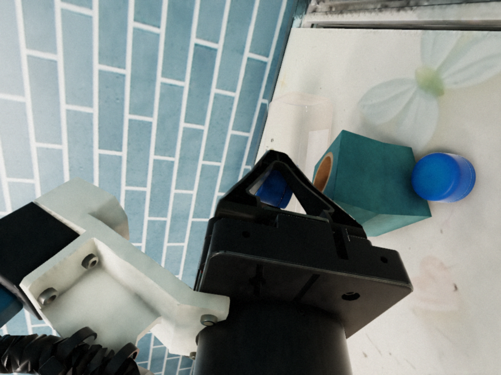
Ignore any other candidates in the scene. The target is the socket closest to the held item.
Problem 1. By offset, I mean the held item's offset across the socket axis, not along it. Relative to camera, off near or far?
Near
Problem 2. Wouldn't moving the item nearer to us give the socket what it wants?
No
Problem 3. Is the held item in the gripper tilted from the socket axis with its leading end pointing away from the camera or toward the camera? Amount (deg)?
0°
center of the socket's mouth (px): (321, 177)
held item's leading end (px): (290, 186)
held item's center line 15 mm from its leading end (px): (268, 180)
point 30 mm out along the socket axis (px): (282, 164)
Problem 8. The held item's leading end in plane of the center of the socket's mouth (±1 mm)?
no
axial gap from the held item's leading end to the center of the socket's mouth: 23.0 mm
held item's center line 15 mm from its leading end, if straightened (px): (268, 180)
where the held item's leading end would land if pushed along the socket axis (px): (323, 197)
